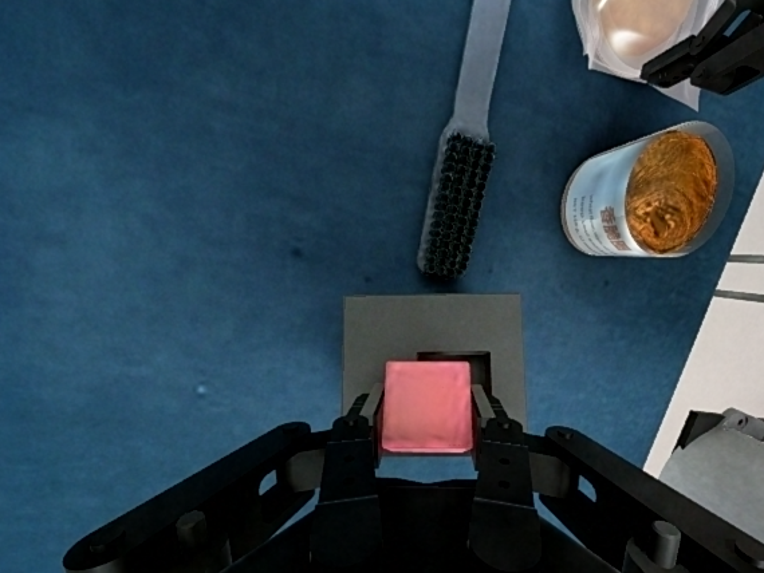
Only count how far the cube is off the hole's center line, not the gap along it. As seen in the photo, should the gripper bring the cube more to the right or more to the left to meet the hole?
It should bring it more to the right.
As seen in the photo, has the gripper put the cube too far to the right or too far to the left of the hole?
It has put it too far to the left.
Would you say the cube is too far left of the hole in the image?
Yes
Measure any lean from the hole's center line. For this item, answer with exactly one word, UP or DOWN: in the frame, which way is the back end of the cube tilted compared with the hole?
UP
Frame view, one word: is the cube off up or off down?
down
